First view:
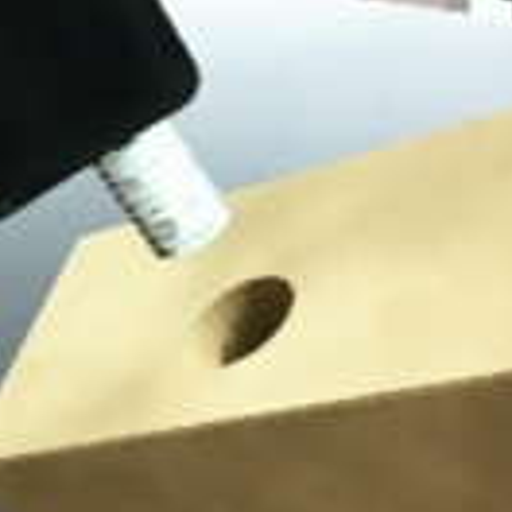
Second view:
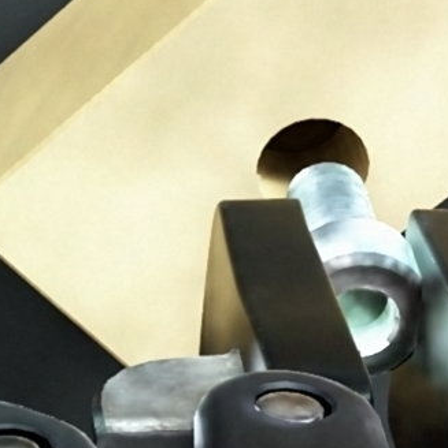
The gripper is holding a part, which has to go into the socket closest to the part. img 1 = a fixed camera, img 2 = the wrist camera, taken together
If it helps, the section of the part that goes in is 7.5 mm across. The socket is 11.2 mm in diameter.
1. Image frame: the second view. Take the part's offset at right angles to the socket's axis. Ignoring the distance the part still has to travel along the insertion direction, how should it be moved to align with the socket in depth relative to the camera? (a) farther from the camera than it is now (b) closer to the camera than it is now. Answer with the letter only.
a
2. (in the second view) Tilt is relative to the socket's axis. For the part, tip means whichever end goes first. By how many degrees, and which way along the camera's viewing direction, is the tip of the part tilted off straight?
5° away from the camera
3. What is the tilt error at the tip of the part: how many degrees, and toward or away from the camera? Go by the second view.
5° away from the camera
